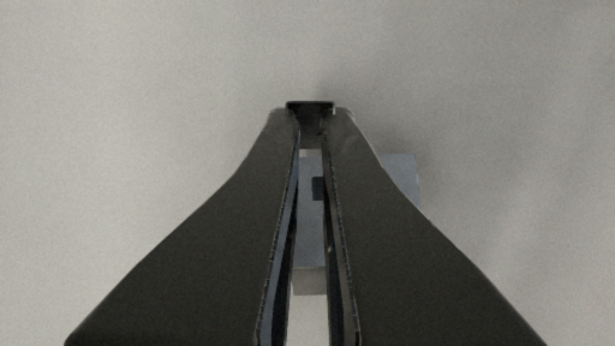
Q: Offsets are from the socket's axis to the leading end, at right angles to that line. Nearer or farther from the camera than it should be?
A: nearer
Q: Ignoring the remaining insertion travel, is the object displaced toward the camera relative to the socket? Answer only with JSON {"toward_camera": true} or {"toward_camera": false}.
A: {"toward_camera": true}
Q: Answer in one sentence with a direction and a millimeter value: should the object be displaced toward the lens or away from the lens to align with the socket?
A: It should be displaced 3.5 mm away from the lens.
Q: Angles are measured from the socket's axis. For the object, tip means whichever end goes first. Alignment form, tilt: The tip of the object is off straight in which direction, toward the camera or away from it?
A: The tip is off straight by 8° away from the camera.
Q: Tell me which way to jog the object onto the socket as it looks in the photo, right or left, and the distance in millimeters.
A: Right, 4.9 millimeters
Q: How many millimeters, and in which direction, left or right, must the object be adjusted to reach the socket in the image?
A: 4.9 mm, right
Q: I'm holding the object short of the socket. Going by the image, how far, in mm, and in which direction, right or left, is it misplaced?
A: 4.9 mm, left
